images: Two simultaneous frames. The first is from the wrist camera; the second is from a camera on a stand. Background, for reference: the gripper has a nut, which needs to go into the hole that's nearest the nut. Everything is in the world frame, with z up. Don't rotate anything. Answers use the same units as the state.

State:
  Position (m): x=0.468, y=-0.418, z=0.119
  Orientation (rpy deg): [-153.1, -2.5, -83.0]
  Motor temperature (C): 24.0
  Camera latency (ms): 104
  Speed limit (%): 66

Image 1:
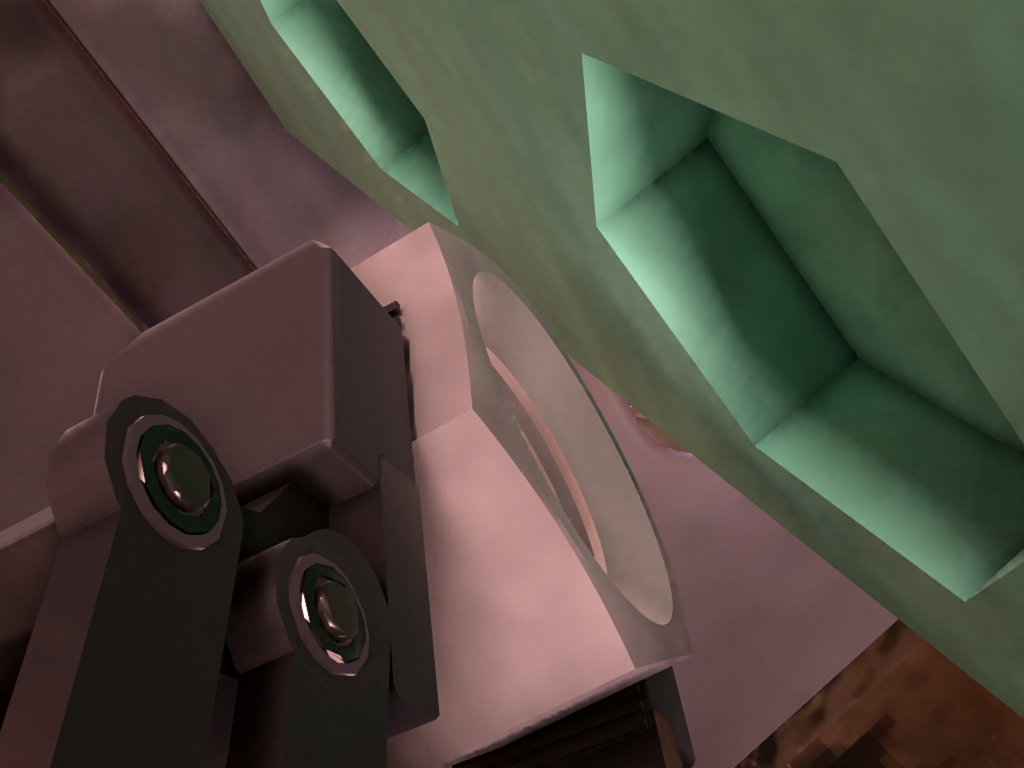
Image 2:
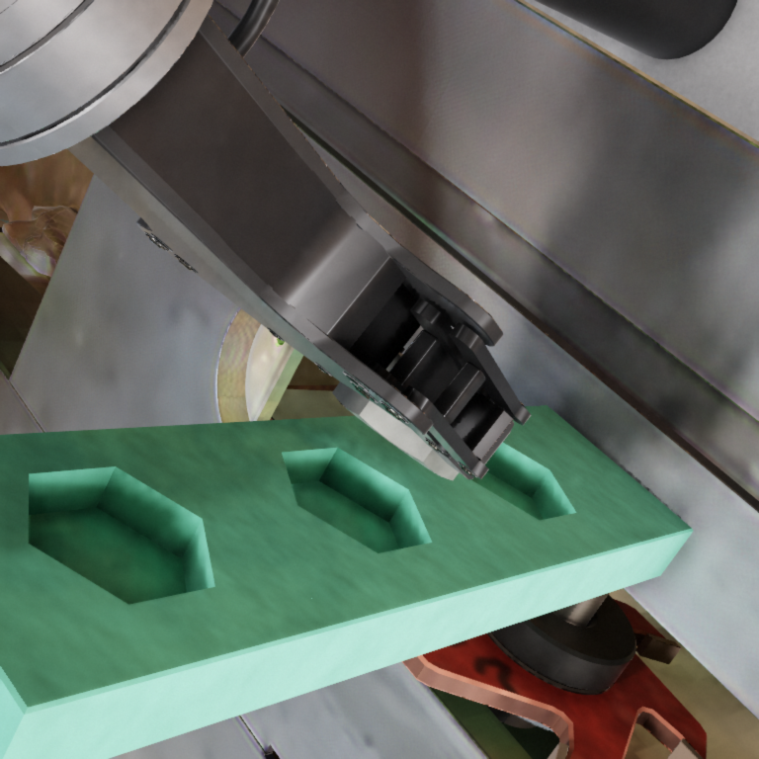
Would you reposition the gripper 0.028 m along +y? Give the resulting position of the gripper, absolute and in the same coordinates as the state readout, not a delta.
x=0.468, y=-0.390, z=0.119
